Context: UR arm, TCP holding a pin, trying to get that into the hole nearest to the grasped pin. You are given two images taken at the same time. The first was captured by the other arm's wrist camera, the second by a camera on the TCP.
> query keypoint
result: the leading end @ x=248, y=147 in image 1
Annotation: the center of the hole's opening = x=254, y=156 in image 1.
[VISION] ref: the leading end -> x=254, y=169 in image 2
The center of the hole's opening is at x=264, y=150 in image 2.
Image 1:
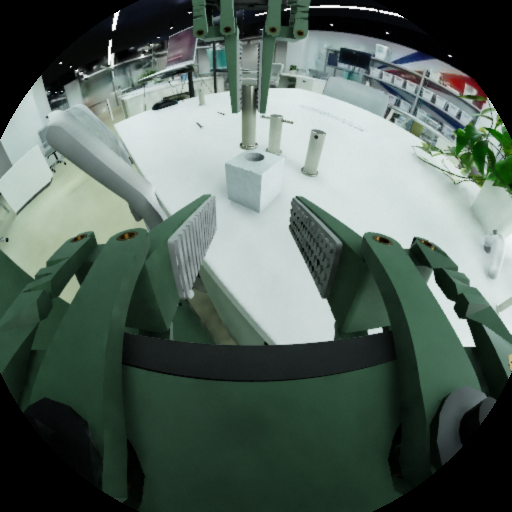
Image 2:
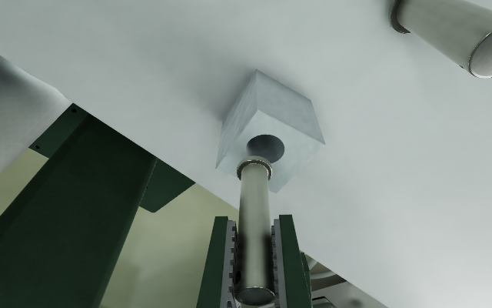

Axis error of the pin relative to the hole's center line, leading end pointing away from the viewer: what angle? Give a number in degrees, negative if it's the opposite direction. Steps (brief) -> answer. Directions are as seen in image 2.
If it were straight, the pin would be seen about 44° from end-on
It's seen about 41° from end-on
Its tail end leans 44 - 41 = 3° toward the viewer, so its leading end points away from the viewer
=> 3

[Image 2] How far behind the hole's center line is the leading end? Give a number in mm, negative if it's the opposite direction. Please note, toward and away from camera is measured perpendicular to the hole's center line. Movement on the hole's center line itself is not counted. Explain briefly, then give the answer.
Image 2: leading end at x=254, y=169, hole at x=264, y=150
Image 1: leading end at x=248, y=147, hole at x=254, y=156
Let g be the gap along the axis, d the offset away from image 2's camera, and s the offset to the right in image 2
s ≈ -5.9 mm
In image 2 it looks 9.5 mm out along the axis: 0.65 g + 0.76 d + 0.02 s = 9.5
In image 1 it looks 10.2 mm out along the axis: 0.89 g - 0.45 d = 10.2
Solving: g = 12.5 mm, d = 2.0 mm
=> 2.0

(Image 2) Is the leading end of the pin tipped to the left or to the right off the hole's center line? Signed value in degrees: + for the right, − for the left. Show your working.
Leading end at x=254, y=169
50 mm back along its center line: x=254, y=257
If it were straight, that would be at x=255, y=262
The difference has a component of 0.7 px to the left
At about 2.68 px/mm, that's 0.7 / 2.68 = 0.3 mm
Its tail end leans asin(0.3 / 50) = 0° that way
=> 0
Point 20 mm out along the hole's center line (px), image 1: x=254, y=139
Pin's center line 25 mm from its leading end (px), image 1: x=248, y=123
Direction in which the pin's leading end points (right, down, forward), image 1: [-0.02, 0.61, 0.80]
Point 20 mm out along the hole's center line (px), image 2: x=266, y=176
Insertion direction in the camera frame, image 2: [0.02, -0.66, 0.75]
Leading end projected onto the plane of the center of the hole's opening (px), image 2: x=254, y=153
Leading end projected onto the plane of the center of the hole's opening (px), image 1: x=248, y=157
